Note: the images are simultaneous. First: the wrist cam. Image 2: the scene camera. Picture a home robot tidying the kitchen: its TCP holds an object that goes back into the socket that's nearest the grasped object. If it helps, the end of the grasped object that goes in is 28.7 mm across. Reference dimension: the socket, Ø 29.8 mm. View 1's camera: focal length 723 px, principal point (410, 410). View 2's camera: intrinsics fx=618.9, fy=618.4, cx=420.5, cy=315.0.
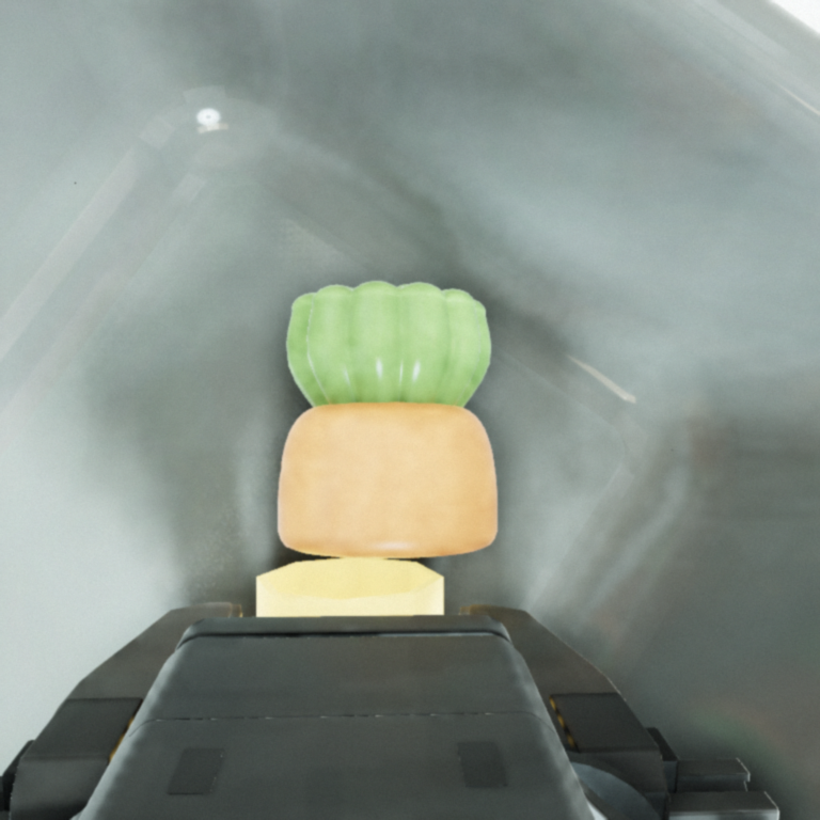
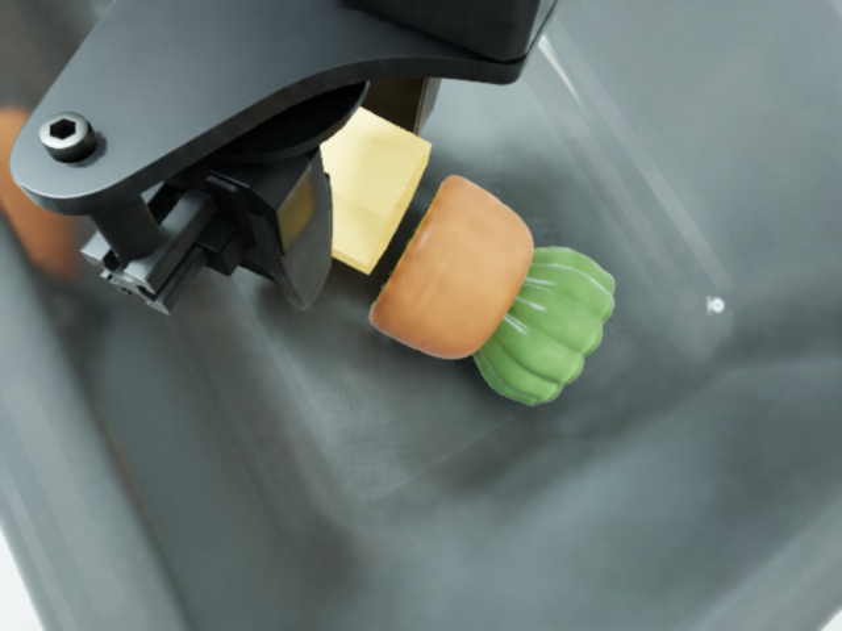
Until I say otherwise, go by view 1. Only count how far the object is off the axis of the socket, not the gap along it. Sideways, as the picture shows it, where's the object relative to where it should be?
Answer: Too far left
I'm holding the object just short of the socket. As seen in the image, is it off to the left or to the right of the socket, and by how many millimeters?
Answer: To the left, 6.4 mm
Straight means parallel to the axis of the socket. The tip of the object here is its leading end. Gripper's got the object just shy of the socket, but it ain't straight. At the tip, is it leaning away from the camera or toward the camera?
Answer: Toward
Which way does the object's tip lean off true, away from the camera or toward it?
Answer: Toward
